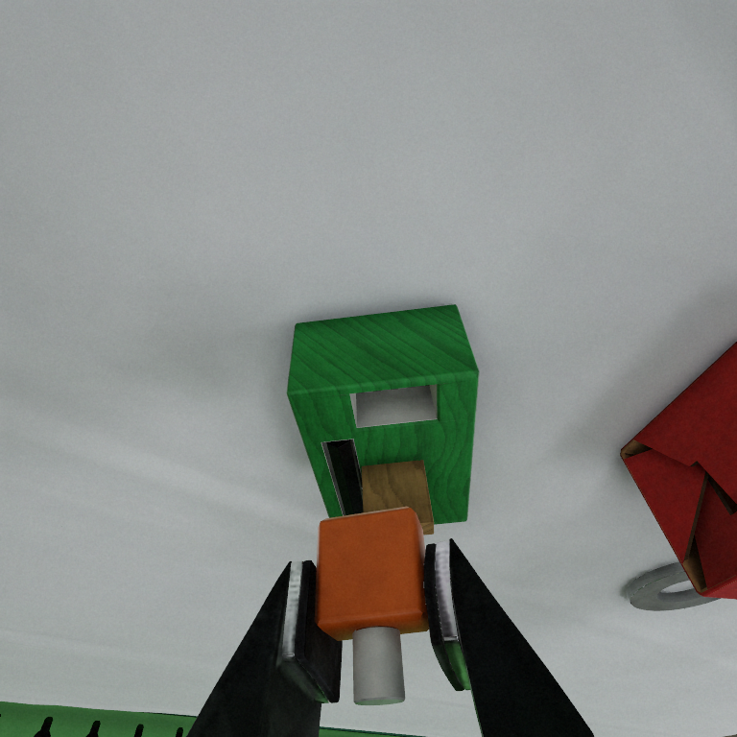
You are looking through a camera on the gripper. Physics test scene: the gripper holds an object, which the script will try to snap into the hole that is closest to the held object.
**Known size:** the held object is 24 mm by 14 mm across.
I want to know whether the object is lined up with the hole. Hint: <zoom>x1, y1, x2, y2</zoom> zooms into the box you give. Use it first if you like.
<zoom>110, 307, 540, 737</zoom>
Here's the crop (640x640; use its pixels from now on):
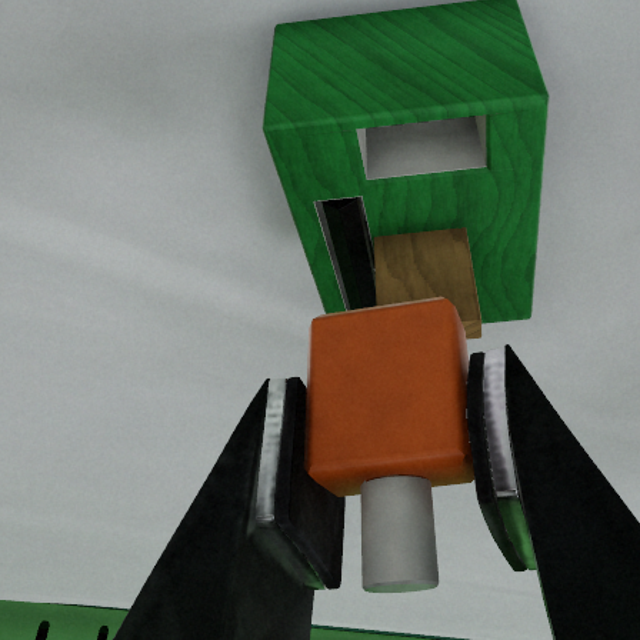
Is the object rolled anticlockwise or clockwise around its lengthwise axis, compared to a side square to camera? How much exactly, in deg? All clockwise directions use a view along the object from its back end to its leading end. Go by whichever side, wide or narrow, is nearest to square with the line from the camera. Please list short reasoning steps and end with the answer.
Across its leading end, its midline runs from (321, 327) to (456, 308)
Square to the camera, that would run from (318, 321) to (456, 314)
So it's rolled about 13° anticlockwise
So: 13 degrees anticlockwise
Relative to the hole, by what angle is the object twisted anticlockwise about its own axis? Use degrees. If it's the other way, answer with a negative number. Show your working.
Across its leading end, its midline runs from (321, 327) to (456, 308)
Matched to the hole, that would run from (319, 324) to (456, 312)
So it's rolled about 8° anticlockwise
So: 8
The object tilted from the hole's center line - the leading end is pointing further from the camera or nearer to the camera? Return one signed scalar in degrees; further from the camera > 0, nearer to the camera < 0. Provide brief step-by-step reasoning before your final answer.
Leading end at (387, 318)
30 mm back along its center line: (398, 533)
If it were straight, that would be at (399, 528)
The difference has a component of 5.5 px further from the camera
At about 2.14 px/mm, that's 5.5 / 2.14 = 2.6 mm
Its back end leans asin(2.6 / 30) = 5° that way, so its leading end points nearer to the camera
So: -5
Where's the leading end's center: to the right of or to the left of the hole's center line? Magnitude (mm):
9.4 mm left
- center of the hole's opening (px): (424, 151)
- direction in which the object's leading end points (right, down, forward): [-0.04, -0.74, 0.67]
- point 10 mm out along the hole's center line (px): (428, 189)
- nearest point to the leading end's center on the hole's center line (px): (443, 314)
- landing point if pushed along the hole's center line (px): (378, 154)
